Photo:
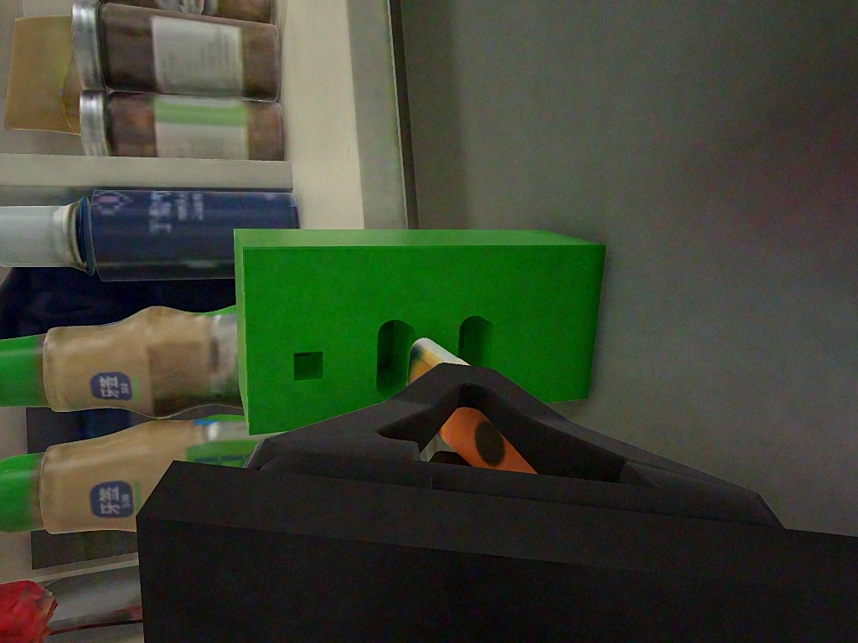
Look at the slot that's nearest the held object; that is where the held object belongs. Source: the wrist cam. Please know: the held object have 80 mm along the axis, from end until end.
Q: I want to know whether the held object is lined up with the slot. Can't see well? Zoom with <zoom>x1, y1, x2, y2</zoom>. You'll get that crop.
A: <zoom>310, 300, 510, 500</zoom>
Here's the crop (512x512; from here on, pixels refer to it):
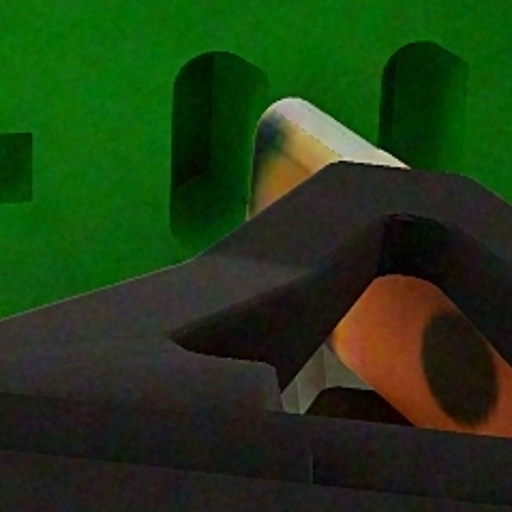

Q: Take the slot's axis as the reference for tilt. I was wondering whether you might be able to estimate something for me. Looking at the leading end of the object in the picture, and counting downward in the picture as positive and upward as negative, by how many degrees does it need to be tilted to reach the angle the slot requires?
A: +8°

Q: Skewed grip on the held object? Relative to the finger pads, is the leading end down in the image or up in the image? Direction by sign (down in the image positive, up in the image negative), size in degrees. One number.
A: +2

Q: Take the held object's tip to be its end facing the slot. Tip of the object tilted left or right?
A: Left

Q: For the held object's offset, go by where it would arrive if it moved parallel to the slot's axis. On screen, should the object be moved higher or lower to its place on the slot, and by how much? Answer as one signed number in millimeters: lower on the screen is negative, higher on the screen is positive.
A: -0.8 mm

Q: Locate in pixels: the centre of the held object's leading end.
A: (280, 187)

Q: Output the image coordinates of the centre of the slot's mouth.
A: (219, 153)

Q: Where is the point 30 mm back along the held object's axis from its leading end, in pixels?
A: (453, 321)

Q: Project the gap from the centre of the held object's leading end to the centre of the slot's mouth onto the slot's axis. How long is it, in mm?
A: 15.2 mm

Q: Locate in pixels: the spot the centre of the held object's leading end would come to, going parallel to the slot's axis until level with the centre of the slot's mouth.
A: (236, 144)
